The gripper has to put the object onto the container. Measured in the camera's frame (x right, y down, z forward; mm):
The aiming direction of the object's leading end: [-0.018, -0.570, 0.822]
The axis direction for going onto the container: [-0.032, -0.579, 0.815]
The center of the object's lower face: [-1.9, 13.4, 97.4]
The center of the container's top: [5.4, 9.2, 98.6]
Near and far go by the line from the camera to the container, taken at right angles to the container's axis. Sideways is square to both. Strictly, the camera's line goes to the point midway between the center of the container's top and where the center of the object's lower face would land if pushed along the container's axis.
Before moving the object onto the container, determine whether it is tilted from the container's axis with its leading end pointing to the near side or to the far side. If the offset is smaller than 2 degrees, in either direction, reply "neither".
neither
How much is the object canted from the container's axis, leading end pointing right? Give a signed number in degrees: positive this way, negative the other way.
1
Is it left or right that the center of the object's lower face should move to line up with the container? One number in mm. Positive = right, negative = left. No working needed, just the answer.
7.6
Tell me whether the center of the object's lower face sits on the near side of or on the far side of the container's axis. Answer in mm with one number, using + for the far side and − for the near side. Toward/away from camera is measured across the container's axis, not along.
2.3
